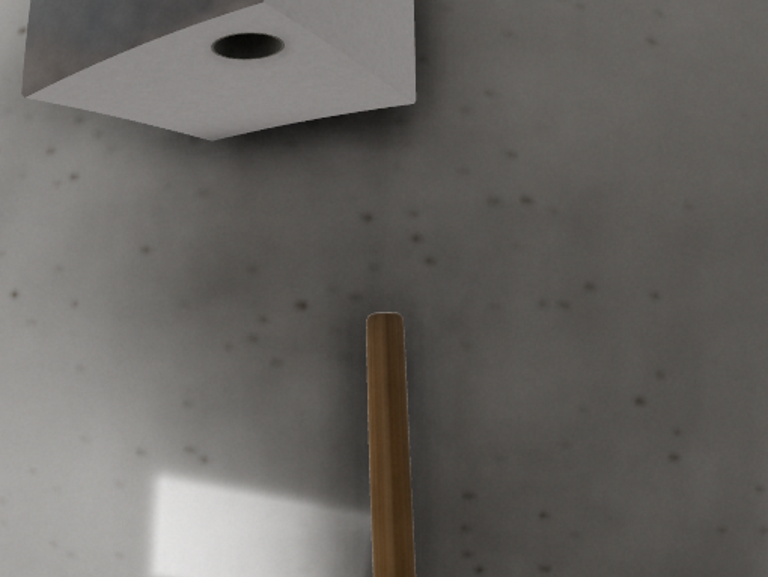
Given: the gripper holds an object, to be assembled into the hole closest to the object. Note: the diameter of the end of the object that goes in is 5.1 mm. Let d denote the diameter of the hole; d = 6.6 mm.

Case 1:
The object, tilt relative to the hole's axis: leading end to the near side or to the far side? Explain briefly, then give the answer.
Leading end at (384, 312)
30 mm back along its center line: (393, 560)
If it were straight, that would be at (391, 564)
The difference has a component of 3.9 px to the far side
At about 3.21 px/mm, that's 3.9 / 3.21 = 1.2 mm
Its tail end leans asin(1.2 / 30) = 2° that way, so its leading end points to the near side
=> near side
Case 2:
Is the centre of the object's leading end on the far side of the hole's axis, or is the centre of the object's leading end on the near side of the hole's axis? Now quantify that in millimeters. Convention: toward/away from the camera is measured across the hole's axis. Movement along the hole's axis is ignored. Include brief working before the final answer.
Leading end at (384, 312), hole at (247, 46)
Gap along the axis ≈ 27.5 mm
Pushed straight in, it lands at (380, 77)
Its miss has a component of 34.6 px to the far side
Scale that way ≈ 3.29 px/mm
Offset = 34.6 / 3.29 = 10.5 mm
=> 10.5 mm to the far side
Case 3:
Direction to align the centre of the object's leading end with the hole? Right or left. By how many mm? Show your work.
Leading end at (384, 312), hole at (247, 46)
Gap along the axis ≈ 27.5 mm
Pushed straight in, it lands at (380, 77)
Its miss has a component of 132.5 px right
Scale that way ≈ 9.58 px/mm
Offset = 132.5 / 9.58 = 13.8 mm
=> 13.8 mm left
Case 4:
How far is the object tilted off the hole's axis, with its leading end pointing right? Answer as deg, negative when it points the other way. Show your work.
Leading end at (384, 312)
30 mm back along its center line: (393, 560)
If it were straight, that would be at (391, 564)
The difference has a component of 2.9 px right
At about 8.12 px/mm, that's 2.9 / 8.12 = 0.4 mm
Its tail end leans asin(0.4 / 30) = 1° that way, so its leading end points left
=> -1
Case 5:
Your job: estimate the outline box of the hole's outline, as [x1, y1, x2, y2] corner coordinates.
[213, 33, 281, 58]
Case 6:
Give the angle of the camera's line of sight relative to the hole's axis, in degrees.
67
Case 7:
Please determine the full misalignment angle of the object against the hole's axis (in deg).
2
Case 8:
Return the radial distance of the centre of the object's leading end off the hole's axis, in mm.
17.4
